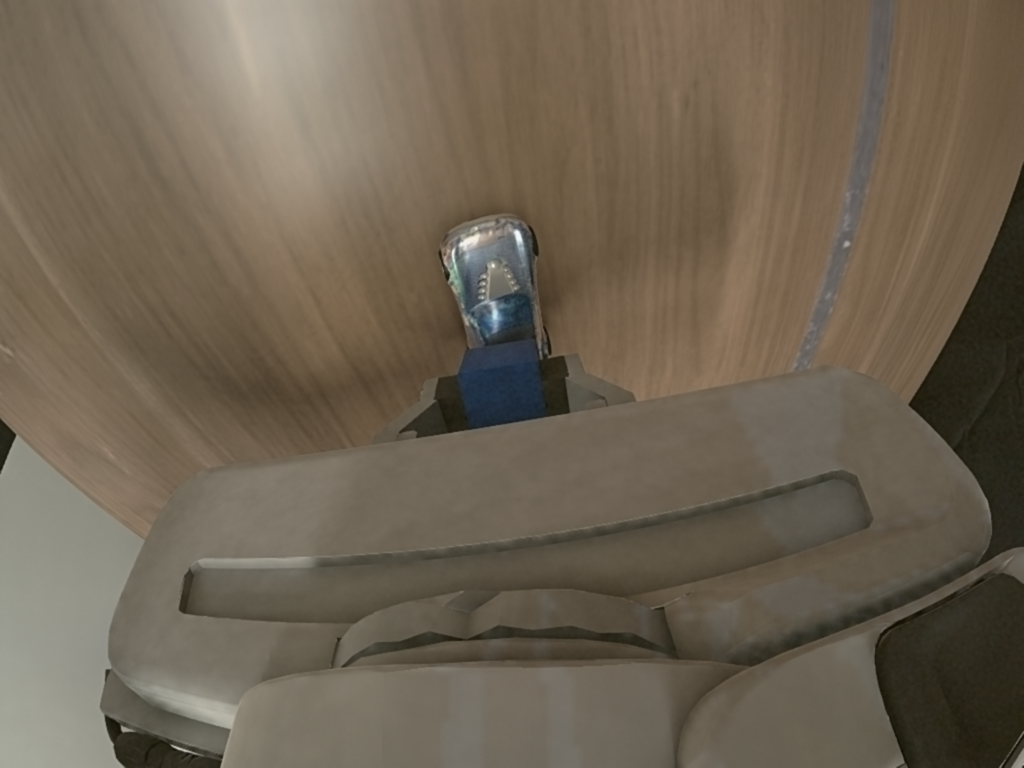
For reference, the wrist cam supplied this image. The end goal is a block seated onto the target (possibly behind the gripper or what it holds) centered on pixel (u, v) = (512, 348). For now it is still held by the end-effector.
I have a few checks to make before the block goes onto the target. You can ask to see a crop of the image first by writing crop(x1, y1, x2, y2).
crop(430, 270, 620, 460)
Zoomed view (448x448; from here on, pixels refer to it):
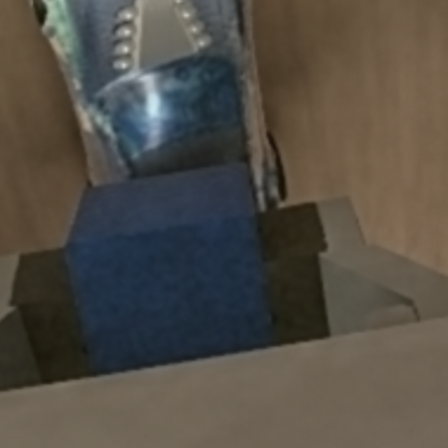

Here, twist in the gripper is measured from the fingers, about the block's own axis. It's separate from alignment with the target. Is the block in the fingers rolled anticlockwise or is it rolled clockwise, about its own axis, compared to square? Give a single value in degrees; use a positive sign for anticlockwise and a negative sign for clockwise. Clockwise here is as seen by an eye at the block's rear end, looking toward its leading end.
-1

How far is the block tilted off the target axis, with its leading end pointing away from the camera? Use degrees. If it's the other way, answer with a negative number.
27

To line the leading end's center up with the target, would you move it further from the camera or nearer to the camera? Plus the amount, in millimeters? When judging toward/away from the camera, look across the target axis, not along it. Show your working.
Leading end at (178, 250), target at (195, 185)
Gap along the axis ≈ 9.7 mm
Pushed straight on, it lands at (162, 209)
Its miss has a component of 9.7 px further from the camera
Scale that way ≈ 4.56 px/mm
Offset = 9.7 / 4.56 = 2.1 mm
=> Nearer, 2.1 mm

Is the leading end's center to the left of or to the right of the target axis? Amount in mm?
Left, 6.1 mm

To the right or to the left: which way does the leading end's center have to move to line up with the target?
Right

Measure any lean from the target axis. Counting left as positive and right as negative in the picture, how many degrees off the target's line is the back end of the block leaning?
7°

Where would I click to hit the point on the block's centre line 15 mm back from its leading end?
(176, 288)

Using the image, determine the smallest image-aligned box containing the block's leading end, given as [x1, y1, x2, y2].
[81, 160, 270, 335]

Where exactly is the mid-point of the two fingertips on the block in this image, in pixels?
(177, 263)

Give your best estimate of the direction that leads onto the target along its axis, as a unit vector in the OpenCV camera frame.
[-0.26, -0.69, 0.67]

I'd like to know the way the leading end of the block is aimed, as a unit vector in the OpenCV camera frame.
[0.01, -0.37, 0.93]

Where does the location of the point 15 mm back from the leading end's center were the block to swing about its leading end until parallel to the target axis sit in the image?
(204, 321)
